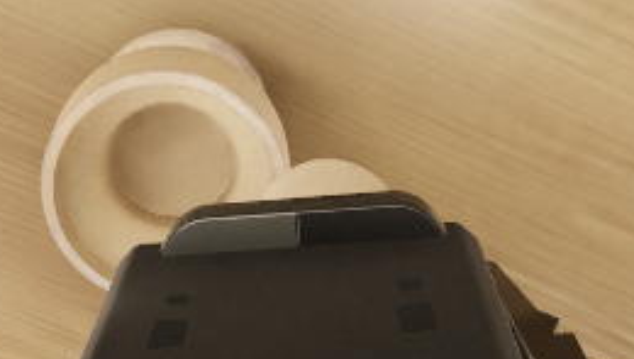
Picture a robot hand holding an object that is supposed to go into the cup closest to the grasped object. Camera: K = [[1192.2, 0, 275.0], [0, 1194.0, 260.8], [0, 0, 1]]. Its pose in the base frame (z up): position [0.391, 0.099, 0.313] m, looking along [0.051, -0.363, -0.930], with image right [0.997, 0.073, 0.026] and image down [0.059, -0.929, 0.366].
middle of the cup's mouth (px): [164, 193]
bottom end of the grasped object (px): [327, 228]
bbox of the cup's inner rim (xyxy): [53, 85, 274, 294]
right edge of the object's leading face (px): [400, 230]
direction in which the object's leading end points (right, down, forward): [0.05, -0.37, 0.93]
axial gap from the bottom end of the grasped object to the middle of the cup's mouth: 26.0 mm
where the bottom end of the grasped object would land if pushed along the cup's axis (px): [318, 182]
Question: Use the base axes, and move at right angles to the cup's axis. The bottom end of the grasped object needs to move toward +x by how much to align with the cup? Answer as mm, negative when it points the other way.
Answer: -29.3
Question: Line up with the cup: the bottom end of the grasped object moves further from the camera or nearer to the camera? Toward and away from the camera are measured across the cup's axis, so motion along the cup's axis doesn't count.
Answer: further
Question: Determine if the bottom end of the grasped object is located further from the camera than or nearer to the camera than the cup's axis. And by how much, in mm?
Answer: nearer, 2.4 mm
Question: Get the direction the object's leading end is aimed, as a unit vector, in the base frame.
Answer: [0.07, 0.02, -1.00]
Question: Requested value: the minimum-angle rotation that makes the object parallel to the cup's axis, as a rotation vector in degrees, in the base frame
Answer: [-1, 4, 0]
